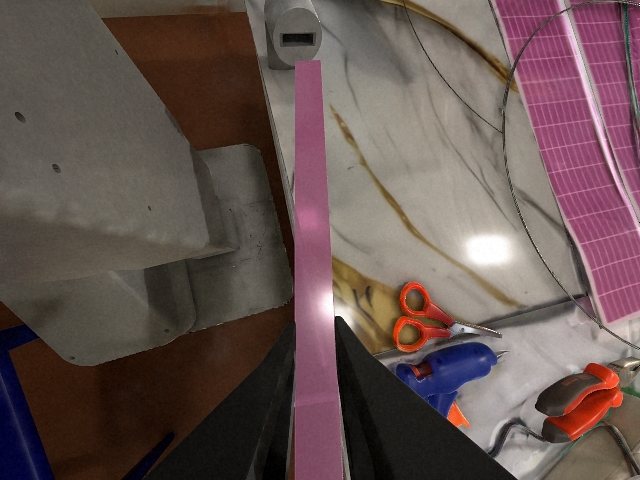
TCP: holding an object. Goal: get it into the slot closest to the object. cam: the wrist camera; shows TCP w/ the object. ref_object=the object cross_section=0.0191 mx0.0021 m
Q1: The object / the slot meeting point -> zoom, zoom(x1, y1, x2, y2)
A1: zoom(250, 0, 410, 160)
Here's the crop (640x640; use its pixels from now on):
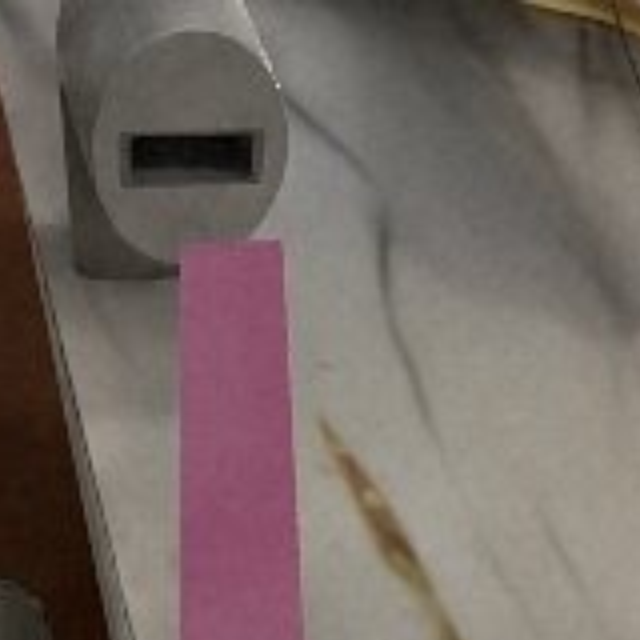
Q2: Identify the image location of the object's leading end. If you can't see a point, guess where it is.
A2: (231, 247)
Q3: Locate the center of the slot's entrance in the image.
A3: (192, 158)
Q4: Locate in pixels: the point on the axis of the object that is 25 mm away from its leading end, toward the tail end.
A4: (234, 343)
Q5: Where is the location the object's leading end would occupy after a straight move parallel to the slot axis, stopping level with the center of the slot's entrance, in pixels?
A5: (189, 134)
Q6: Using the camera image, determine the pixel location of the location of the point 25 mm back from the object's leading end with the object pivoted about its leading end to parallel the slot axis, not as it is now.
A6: (267, 341)
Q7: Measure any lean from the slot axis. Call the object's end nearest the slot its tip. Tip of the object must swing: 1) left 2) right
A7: 1
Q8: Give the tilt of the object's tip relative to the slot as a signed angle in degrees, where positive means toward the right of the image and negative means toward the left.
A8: +12°
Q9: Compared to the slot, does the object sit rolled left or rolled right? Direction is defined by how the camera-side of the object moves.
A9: left
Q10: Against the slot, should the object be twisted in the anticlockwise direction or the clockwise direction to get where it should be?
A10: clockwise
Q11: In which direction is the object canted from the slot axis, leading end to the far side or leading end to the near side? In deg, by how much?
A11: far side, 5°
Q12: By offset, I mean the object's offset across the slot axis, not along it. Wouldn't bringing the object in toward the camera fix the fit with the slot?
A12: No
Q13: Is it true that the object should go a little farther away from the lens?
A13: Yes
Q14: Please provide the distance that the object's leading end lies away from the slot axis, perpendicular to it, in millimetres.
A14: 4 mm
